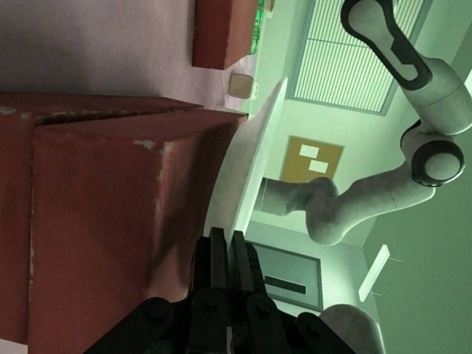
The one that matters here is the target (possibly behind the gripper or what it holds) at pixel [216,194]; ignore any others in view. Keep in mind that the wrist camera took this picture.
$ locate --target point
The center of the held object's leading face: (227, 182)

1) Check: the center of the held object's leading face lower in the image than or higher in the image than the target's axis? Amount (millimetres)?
higher, 10.9 mm
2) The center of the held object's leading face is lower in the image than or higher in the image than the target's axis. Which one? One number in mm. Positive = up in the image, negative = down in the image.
10.9
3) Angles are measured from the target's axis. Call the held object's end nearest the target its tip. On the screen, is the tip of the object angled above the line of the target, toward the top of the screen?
Yes
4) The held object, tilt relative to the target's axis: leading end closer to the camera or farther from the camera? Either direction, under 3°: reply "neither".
neither
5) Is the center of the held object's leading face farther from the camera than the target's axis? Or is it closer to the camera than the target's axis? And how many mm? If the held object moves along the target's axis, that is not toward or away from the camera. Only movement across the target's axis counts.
Hard to tell from this view: somewhere between 27.0 mm closer and 6.0 mm closer. I'd look again from closer, or from another side.
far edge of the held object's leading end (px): (234, 185)
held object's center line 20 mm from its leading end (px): (252, 190)
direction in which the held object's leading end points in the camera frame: [-0.95, -0.28, 0.16]
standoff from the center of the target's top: 8.3 mm
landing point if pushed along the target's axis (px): (217, 180)
